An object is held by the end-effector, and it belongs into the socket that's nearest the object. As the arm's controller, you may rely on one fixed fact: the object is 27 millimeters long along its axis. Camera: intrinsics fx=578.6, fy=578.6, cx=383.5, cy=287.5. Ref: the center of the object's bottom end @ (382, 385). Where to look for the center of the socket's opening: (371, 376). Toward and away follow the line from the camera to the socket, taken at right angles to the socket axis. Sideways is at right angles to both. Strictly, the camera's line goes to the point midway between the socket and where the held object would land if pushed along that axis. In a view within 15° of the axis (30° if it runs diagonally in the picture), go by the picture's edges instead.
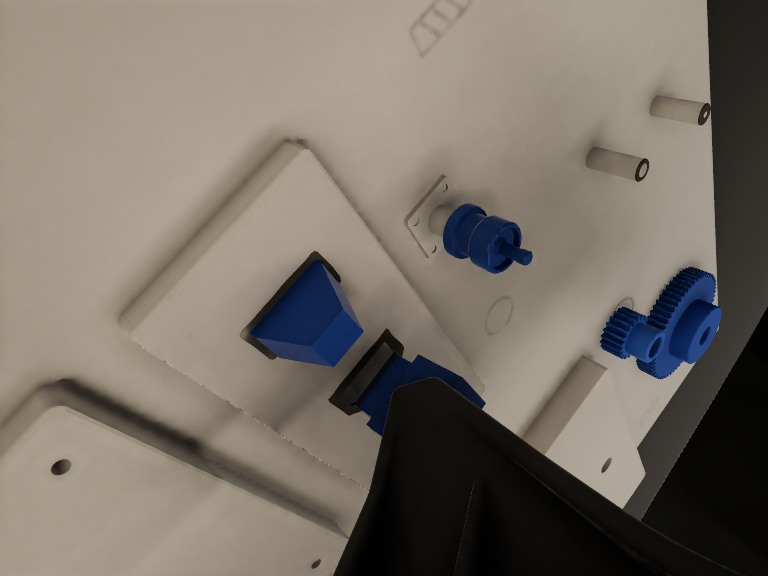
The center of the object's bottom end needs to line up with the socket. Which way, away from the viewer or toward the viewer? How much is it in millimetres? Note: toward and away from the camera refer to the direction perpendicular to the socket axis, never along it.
0 mm
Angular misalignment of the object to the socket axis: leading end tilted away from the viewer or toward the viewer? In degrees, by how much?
11.7° away
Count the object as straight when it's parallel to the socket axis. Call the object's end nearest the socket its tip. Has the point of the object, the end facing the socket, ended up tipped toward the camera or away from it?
Away from it
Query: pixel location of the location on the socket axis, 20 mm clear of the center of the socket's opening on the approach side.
(422, 415)
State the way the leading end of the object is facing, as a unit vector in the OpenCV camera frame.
[-0.57, -0.22, 0.79]
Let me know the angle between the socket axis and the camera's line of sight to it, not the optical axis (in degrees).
51.8
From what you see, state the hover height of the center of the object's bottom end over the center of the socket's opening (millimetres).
5
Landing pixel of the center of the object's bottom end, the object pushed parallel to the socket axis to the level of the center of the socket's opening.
(370, 377)
